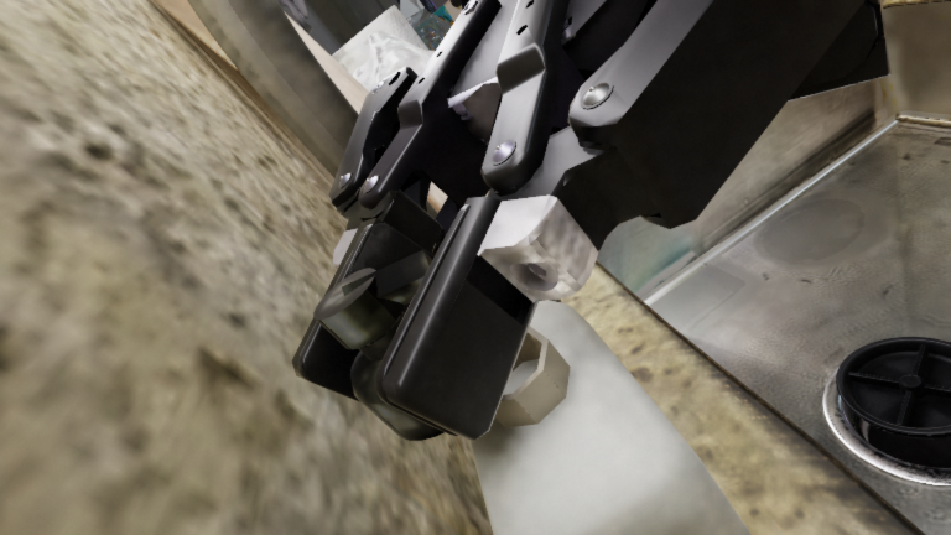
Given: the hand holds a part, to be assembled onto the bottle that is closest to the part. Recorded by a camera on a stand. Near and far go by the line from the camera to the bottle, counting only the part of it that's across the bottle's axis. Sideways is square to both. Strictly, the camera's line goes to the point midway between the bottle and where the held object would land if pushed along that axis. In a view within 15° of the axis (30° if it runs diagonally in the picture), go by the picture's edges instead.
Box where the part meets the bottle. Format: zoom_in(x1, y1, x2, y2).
zoom_in(280, 170, 640, 530)
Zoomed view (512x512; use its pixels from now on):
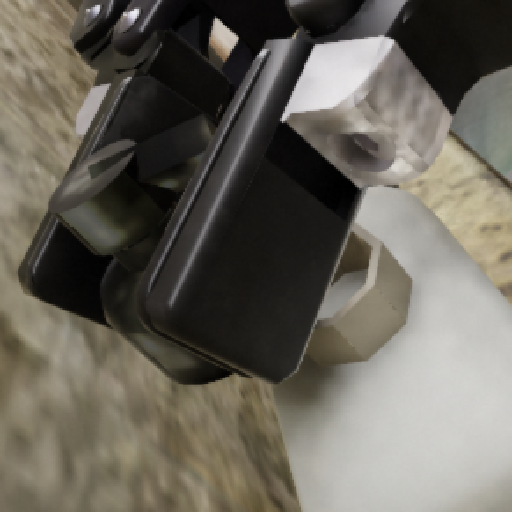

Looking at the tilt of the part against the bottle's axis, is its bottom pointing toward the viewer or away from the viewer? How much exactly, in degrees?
0°

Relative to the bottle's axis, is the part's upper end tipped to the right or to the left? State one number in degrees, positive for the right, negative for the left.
1
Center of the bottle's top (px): (323, 275)
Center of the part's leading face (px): (230, 317)
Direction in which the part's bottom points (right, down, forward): [0.56, 0.71, 0.43]
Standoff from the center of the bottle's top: 0.0030 m
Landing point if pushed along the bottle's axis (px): (242, 328)
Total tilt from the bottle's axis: 1°
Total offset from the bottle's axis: 0.0147 m
